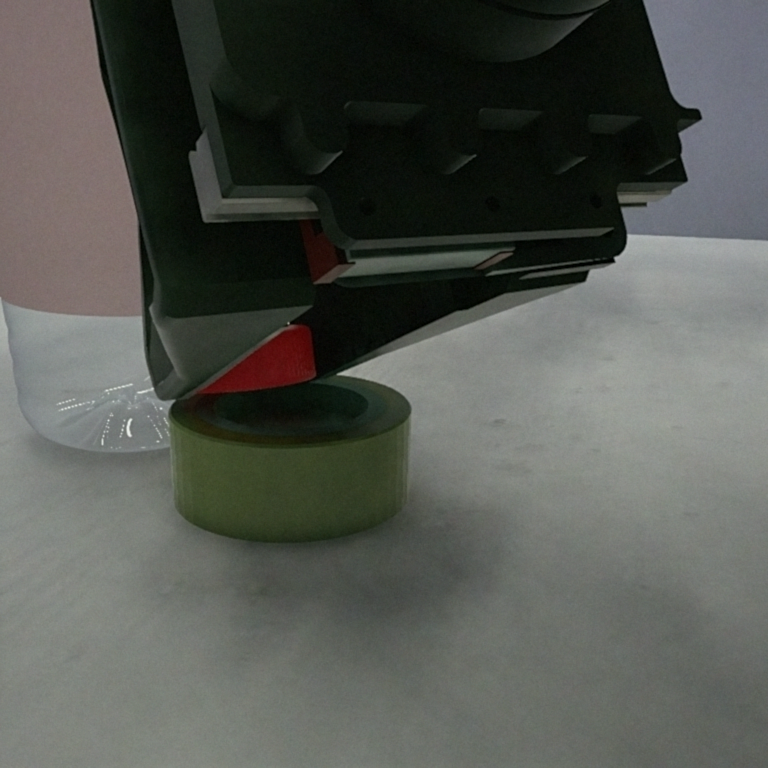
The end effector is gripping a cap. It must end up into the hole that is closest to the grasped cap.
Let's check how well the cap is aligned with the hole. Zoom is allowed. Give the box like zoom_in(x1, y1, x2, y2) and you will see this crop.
zoom_in(40, 230, 410, 600)
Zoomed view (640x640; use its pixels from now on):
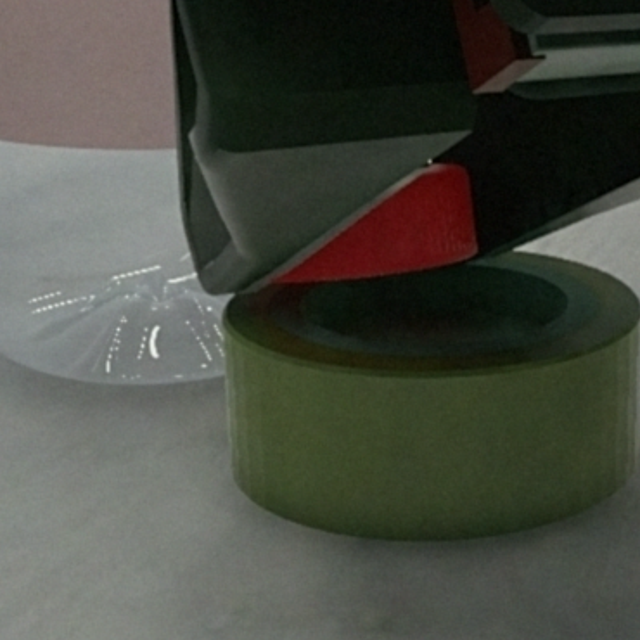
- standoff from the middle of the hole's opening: 0.0042 m
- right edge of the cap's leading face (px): (477, 251)
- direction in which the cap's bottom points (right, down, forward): [0.08, 0.99, 0.13]
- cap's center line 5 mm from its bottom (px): (352, 224)
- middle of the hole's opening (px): (435, 300)
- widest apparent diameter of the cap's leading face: 245 px
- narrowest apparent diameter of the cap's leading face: 27 px
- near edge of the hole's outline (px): (440, 344)
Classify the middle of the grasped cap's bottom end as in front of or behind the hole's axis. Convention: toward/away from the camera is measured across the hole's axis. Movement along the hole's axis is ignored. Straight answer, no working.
behind
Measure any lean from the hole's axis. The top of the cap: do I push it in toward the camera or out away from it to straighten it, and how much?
In toward the camera, 10 degrees
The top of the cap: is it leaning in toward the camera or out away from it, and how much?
Out away from the camera, 10 degrees
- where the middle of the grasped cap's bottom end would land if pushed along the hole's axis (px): (357, 293)
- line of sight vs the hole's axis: 72°
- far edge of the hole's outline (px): (431, 263)
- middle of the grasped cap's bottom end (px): (356, 263)
